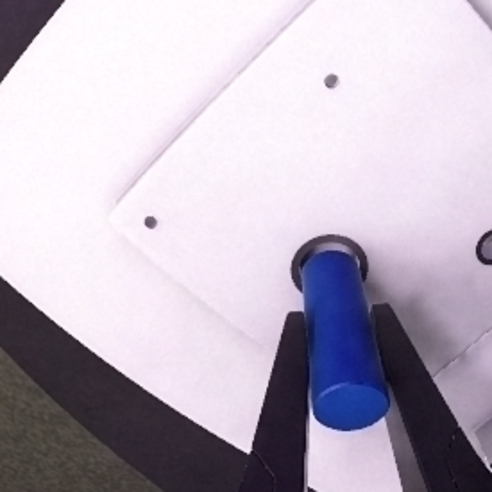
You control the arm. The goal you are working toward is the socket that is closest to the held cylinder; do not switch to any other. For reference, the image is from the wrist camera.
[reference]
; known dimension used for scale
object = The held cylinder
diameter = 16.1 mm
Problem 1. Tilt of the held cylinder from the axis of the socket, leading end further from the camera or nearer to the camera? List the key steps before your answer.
Leading end at (330, 273)
30 mm back along its center line: (341, 347)
If it were straight, that would be at (344, 336)
The difference has a component of 10.4 px further from the camera
At about 3.39 px/mm, that's 10.4 / 3.39 = 3.1 mm
Its back end leans asin(3.1 / 30) = 6° that way, so its leading end points nearer to the camera
Final answer: nearer
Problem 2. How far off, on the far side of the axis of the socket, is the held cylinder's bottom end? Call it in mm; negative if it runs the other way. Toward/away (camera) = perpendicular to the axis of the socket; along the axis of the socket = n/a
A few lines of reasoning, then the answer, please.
Leading end at (330, 273), socket at (329, 269)
Gap along the axis ≈ 3.1 mm
Pushed straight in, it lands at (329, 268)
Its miss has a component of 1.4 px nearer to the camera
Scale that way ≈ 3.07 px/mm
Offset = 1.4 / 3.07 = 0.5 mm
Final answer: -0.5
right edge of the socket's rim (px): (359, 263)
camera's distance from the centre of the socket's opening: 15.7 cm
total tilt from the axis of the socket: 6°
